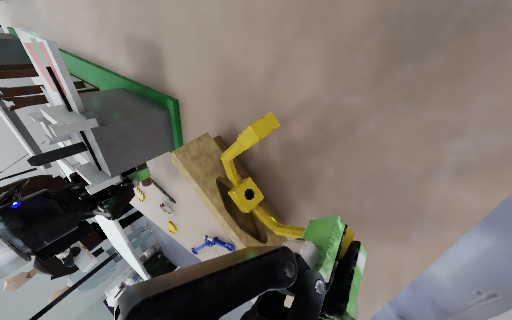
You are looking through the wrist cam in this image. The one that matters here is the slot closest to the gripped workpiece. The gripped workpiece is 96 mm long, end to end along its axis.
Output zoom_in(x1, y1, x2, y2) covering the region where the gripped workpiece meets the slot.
zoom_in(180, 90, 370, 280)
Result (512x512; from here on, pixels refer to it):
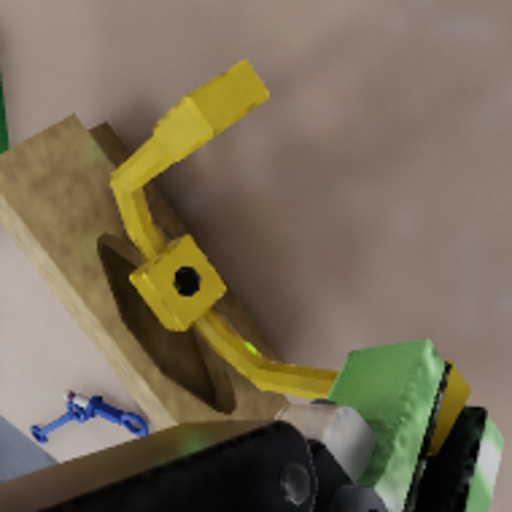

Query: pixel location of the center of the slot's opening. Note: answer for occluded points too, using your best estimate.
[167, 324]

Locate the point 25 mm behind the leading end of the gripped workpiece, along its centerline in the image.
[198, 279]

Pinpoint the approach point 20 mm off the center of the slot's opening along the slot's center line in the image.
[189, 322]

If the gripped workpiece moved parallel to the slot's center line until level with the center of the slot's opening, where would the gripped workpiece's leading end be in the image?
[169, 284]

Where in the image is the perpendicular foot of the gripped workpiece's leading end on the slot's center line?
[168, 324]

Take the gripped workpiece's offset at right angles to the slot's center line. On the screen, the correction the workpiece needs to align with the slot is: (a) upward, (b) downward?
(b) downward

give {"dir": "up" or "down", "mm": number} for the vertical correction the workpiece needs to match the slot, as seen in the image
{"dir": "down", "mm": 14.7}

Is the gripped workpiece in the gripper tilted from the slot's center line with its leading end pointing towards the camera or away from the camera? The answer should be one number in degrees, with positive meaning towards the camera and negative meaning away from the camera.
+0.8

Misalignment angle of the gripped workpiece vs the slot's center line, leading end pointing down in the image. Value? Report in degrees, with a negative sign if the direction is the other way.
-1.9

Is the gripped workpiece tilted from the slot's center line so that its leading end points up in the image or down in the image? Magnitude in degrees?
1.9° up

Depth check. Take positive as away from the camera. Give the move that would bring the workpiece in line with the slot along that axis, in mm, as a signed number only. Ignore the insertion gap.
-2.8

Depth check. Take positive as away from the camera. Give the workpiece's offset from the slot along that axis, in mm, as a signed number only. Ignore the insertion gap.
+2.8
